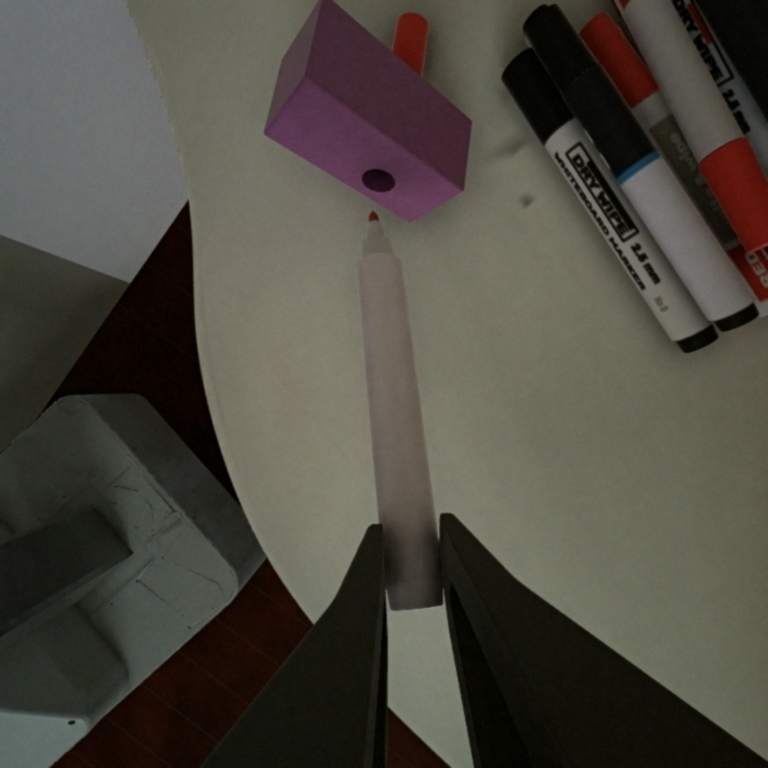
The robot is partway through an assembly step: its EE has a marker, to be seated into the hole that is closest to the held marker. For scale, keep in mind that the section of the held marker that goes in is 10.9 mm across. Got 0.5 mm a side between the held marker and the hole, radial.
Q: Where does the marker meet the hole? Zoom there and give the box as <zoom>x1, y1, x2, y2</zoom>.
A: <zoom>280, 140, 460, 320</zoom>
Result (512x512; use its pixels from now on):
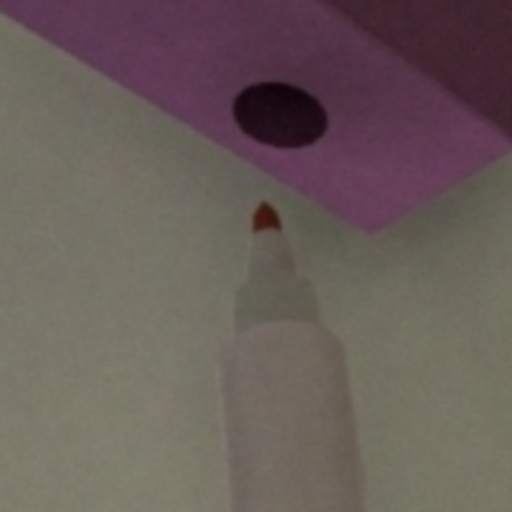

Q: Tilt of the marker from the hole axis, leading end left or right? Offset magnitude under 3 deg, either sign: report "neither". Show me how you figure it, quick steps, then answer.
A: Leading end at (264, 205)
30 mm back along its center line: (286, 410)
If it were straight, that would be at (225, 431)
The difference has a component of 55.8 px right
At about 8.82 px/mm, that's 55.8 / 8.82 = 6.3 mm
Its back end leans asin(6.3 / 30) = 12° that way, so its leading end points left
Final answer: Left

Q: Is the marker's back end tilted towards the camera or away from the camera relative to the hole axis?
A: Towards

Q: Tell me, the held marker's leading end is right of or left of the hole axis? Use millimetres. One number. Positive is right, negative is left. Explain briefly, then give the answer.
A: Leading end at (264, 205), hole at (280, 116)
Gap along the axis ≈ 13.1 mm
Pushed straight in, it lands at (280, 112)
Its miss has a component of 0.7 px left
Scale that way ≈ 8.12 px/mm
Offset = 0.7 / 8.12 = 0.1 mm
Final answer: -0.1

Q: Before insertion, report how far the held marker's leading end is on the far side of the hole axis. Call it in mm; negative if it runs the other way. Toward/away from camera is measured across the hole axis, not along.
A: -0.7

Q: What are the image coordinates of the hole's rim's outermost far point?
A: (274, 147)

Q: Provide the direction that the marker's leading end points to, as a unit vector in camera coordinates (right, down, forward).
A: [-0.09, -0.91, 0.39]
